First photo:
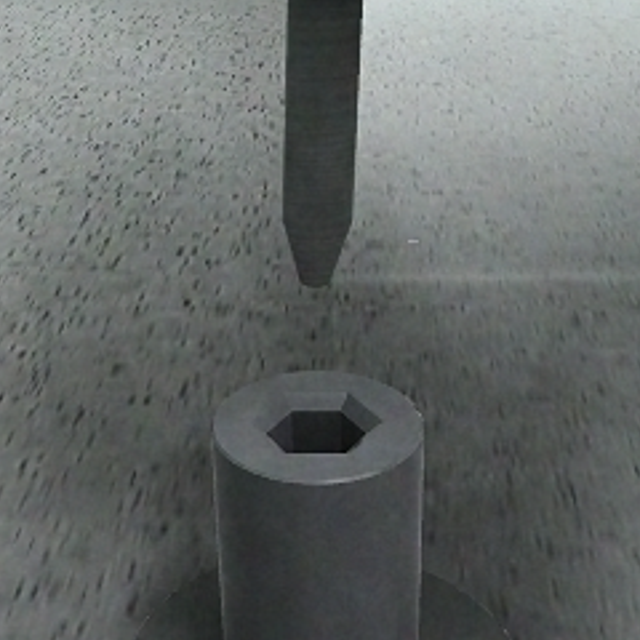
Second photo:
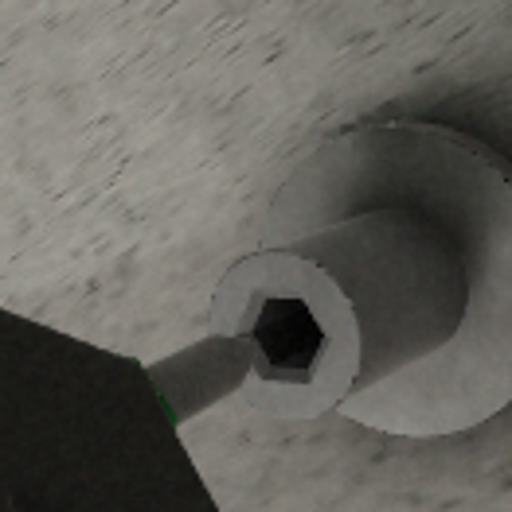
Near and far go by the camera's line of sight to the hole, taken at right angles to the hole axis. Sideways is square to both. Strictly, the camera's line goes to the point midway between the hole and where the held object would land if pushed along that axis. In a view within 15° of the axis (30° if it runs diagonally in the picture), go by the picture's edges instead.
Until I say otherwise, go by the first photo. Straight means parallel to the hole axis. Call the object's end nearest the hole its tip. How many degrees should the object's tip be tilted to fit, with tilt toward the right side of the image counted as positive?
3°
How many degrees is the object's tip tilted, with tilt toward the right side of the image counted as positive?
-3°
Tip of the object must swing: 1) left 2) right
2
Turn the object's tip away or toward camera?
away
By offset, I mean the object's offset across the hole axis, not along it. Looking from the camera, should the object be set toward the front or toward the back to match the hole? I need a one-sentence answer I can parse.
It should be set toward the front.
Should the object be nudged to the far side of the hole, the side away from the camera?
No
